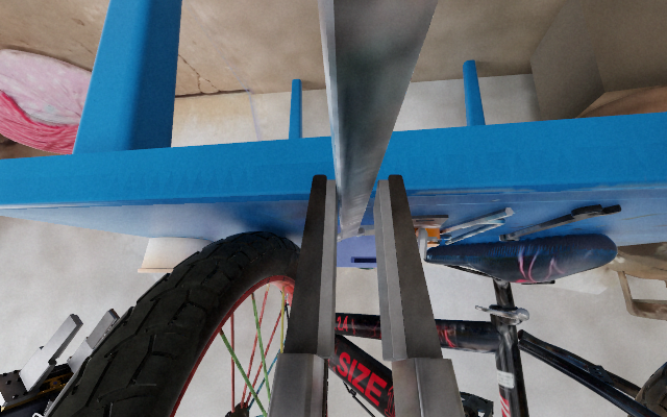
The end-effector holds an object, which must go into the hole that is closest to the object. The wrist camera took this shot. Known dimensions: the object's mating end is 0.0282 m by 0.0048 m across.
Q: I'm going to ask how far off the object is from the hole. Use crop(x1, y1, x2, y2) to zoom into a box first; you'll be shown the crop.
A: crop(310, 190, 420, 300)
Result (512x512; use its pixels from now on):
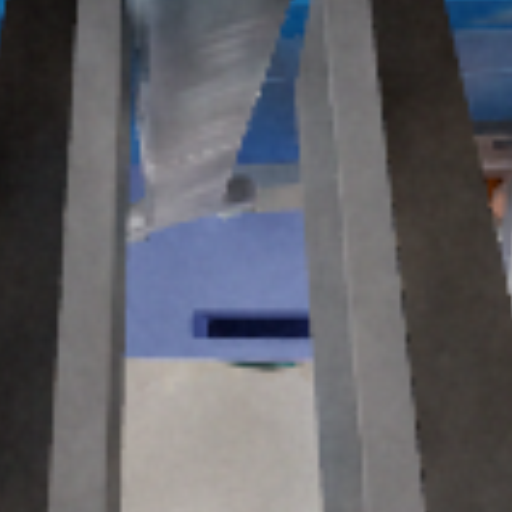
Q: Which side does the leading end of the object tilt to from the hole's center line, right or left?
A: left
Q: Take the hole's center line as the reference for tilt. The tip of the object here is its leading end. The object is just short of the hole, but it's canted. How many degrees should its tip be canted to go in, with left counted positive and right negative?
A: -7.5°
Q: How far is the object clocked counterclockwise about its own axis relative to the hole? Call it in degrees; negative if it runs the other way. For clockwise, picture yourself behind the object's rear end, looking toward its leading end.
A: +15.6
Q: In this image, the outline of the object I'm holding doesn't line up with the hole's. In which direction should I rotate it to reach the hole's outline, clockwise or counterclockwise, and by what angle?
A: Clockwise, 15.6°.
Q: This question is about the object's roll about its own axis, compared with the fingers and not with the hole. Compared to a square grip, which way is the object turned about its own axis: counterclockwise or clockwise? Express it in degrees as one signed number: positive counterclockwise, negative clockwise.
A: +16.2
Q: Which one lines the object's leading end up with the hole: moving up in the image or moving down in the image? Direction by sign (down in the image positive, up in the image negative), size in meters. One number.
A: +0.0182
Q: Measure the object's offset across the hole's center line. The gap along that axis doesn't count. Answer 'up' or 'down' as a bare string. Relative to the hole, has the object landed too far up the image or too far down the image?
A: up
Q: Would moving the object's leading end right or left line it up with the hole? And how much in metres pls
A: right, 0.0114 m
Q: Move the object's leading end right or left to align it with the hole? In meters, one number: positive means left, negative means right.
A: -0.0114
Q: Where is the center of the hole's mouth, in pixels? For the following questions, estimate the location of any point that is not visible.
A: (257, 324)
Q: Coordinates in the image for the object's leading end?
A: (181, 218)
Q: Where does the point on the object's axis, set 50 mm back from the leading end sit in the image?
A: (185, 181)
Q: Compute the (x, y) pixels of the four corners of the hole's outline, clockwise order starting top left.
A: (191, 311), (324, 310), (325, 338), (191, 338)
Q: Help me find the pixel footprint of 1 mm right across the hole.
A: 4.5
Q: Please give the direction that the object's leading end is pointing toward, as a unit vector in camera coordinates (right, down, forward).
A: [0.04, 0.22, 0.98]
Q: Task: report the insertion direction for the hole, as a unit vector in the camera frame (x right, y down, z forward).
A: [0.17, 0.23, 0.96]
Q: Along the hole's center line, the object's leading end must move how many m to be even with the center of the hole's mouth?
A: Unclear from nearly end-on: probably 0.0240 to 0.0520 m. A side view would settle it.
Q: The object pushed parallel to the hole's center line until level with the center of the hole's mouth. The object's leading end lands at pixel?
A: (204, 243)
